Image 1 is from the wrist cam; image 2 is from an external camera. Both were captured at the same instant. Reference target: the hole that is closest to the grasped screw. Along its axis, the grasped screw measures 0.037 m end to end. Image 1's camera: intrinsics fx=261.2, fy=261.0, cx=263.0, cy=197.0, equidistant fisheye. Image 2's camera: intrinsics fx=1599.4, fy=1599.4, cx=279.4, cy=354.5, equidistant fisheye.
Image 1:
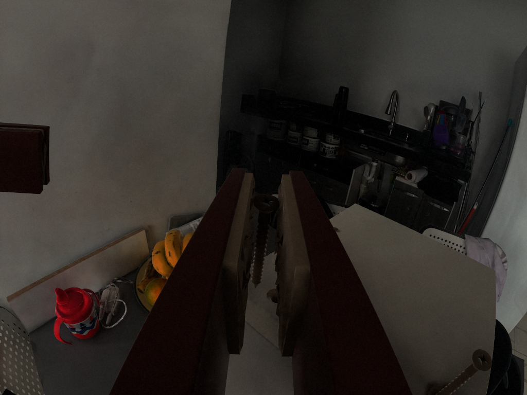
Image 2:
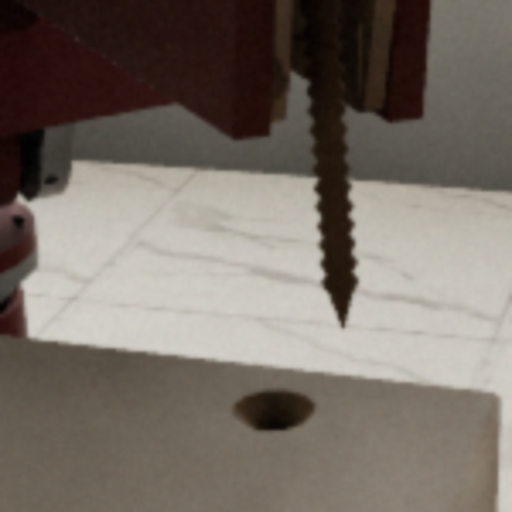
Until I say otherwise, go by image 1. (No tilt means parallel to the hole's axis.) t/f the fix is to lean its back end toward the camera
false
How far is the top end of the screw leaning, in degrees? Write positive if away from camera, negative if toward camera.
-7°
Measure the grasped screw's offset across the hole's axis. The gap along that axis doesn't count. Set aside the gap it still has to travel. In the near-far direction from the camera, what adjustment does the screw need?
Move it farther from the camera.
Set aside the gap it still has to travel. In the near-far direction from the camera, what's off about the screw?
It's too near the camera.
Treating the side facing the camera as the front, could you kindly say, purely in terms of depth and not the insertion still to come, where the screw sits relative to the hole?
In front of it
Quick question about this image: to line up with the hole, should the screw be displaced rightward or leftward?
It should be displaced rightward.
